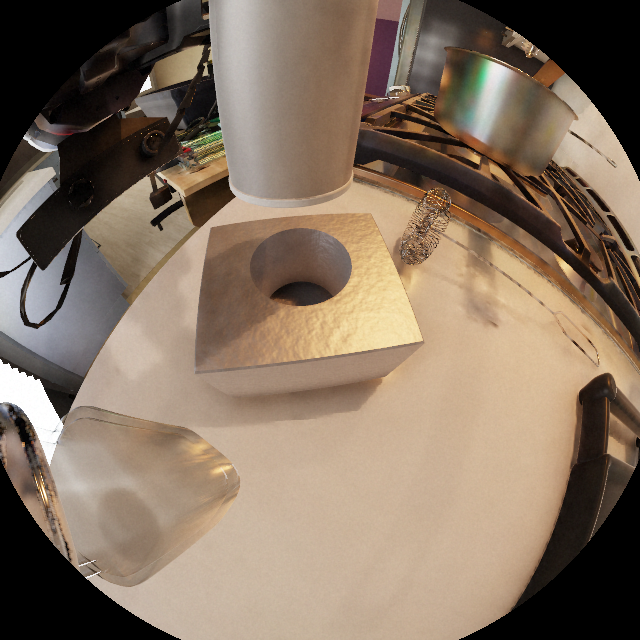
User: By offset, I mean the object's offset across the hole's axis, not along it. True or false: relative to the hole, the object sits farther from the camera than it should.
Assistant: True
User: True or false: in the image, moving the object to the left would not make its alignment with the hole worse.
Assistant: False
